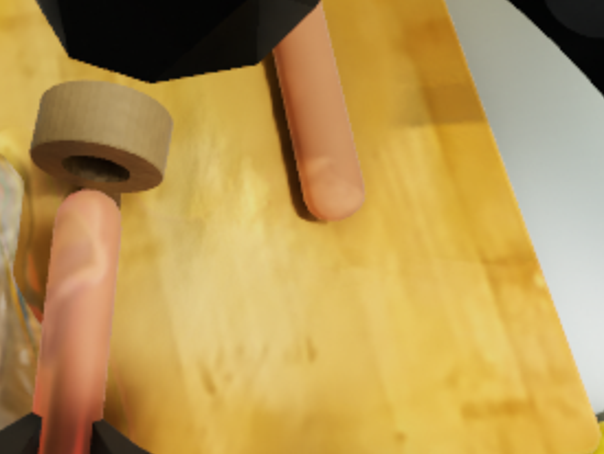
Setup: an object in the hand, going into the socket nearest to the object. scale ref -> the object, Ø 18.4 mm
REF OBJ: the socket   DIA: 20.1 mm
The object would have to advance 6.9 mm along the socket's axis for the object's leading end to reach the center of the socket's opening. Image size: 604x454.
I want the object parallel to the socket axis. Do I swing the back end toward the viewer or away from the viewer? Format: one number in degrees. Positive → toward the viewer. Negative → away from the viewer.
1
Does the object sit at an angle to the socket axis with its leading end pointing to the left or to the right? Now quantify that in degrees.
5 deg left
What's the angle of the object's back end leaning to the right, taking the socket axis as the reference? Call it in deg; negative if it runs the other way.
5
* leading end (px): (92, 190)
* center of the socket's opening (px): (95, 170)
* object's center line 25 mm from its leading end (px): (82, 278)
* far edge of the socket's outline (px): (93, 181)
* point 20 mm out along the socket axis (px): (82, 237)
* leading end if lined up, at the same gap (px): (91, 193)
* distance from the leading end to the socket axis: 2.9 mm
